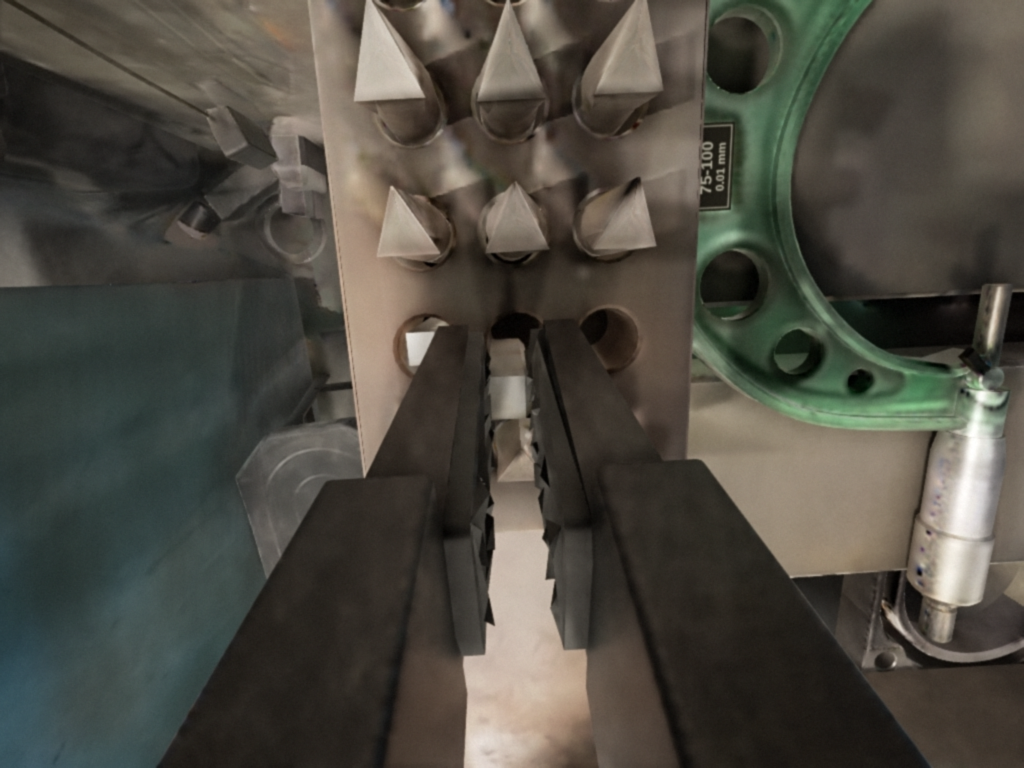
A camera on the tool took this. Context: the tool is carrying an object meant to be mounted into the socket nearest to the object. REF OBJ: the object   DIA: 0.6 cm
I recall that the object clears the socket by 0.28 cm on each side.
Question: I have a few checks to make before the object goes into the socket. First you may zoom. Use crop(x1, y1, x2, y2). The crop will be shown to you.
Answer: crop(430, 280, 580, 430)
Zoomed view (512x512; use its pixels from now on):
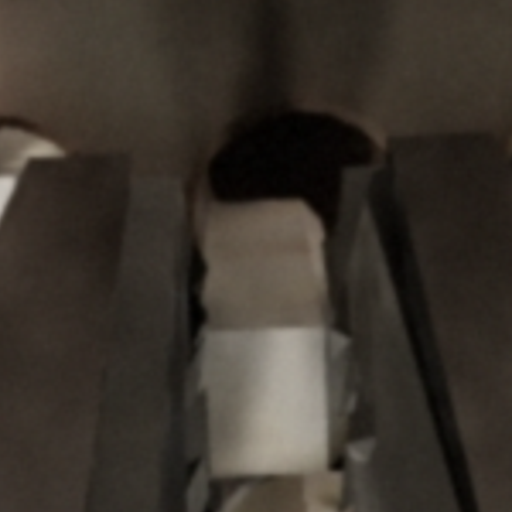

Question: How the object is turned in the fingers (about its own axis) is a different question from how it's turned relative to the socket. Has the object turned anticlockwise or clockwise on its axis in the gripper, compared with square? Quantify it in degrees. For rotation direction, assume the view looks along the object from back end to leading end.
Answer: 1° clockwise

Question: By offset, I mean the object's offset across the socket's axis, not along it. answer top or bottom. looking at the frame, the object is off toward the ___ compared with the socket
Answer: bottom

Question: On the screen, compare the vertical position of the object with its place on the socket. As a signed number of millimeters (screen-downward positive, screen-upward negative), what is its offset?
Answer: +2 mm

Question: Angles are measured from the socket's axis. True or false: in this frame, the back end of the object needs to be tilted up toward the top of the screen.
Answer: True

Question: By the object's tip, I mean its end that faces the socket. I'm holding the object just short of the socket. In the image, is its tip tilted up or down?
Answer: Up
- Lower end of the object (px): (266, 254)
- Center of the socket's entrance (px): (301, 220)
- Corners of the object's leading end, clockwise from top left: (209, 202), (319, 198), (322, 304), (214, 309)
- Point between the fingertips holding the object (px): (268, 323)
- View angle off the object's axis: 13°
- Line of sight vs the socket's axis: 9°

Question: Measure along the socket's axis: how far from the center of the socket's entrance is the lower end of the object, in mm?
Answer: Hard to tell from nearly end-on: probably 0 to 3 mm. A side view would settle it.
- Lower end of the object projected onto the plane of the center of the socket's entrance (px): (266, 253)
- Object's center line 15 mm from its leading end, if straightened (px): (271, 309)
